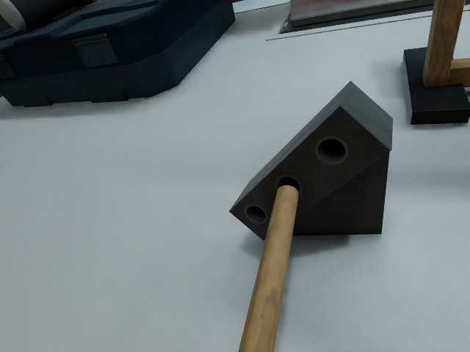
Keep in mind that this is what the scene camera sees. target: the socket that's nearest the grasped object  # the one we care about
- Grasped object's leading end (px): [288, 191]
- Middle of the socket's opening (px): [288, 186]
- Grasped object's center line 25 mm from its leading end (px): [277, 243]
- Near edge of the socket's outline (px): [292, 178]
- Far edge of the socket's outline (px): [284, 194]
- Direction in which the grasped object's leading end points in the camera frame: [0.26, -0.61, 0.74]
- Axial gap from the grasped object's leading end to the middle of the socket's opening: 4.8 mm
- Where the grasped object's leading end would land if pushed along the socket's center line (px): [291, 184]
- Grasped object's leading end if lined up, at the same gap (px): [285, 193]
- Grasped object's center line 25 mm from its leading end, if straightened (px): [266, 236]
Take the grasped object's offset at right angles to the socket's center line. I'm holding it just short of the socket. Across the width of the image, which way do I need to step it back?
To the left.
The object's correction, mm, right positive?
-0.6 mm
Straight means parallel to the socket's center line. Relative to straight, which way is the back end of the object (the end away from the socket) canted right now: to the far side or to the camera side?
Far side
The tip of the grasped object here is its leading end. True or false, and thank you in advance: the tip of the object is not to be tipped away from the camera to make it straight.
False
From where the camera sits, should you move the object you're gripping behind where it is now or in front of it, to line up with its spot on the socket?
Behind
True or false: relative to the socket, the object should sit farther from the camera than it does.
True
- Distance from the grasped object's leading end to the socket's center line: 1.8 mm
